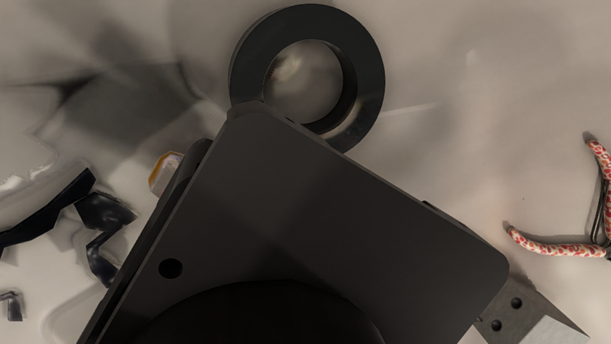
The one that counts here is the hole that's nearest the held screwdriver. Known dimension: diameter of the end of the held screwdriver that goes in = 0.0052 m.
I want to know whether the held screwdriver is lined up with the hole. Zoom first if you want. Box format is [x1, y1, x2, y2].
[430, 244, 530, 344]
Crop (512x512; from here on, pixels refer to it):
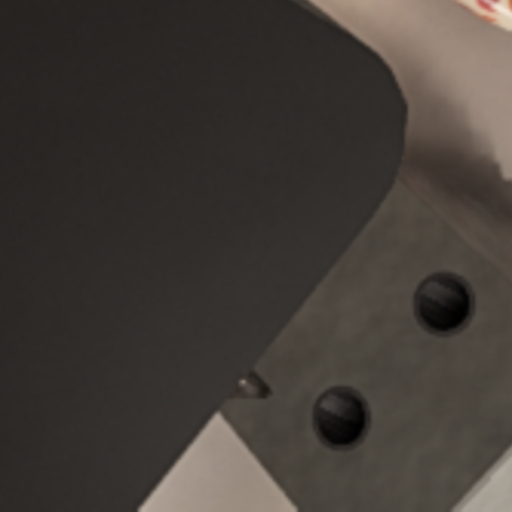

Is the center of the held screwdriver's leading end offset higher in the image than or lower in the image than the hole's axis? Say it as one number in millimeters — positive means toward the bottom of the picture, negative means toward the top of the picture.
+0.8
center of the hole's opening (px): [341, 418]
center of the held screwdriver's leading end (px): [267, 392]
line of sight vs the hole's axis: 36°
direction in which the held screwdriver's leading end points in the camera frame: [0.81, 0.44, 0.38]
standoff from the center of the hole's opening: 12.9 mm
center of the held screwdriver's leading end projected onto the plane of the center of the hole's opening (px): [337, 424]
